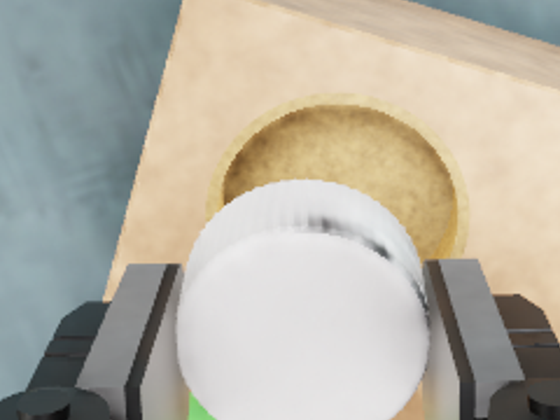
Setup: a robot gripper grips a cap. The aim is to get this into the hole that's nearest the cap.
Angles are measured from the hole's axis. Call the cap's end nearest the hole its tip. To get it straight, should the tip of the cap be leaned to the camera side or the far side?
Lean it 3.3° to the far side.

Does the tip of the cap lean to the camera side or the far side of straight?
It leans to the camera side, by 3.3°.

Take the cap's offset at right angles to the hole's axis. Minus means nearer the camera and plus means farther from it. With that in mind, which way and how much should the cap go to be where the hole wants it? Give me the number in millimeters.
+1.6 mm

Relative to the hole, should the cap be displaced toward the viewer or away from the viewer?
Away from the viewer

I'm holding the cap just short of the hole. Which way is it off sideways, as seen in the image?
Left.

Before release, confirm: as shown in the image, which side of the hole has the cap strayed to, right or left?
Left

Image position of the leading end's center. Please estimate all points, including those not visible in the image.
x=304, y=283

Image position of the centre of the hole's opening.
x=337, y=219

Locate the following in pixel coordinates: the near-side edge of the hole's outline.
x=341, y=104

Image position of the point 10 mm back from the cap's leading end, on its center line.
x=303, y=321

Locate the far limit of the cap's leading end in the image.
x=301, y=383

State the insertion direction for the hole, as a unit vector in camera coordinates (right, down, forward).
[0.01, -0.33, 0.94]

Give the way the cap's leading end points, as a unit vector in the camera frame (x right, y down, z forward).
[-0.01, -0.39, 0.92]

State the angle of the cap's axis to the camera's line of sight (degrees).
28.8

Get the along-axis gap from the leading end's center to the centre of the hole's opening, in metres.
0.0267

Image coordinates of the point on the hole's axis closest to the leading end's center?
x=337, y=294

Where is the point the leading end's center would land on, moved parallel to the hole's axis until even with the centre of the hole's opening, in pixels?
x=309, y=209
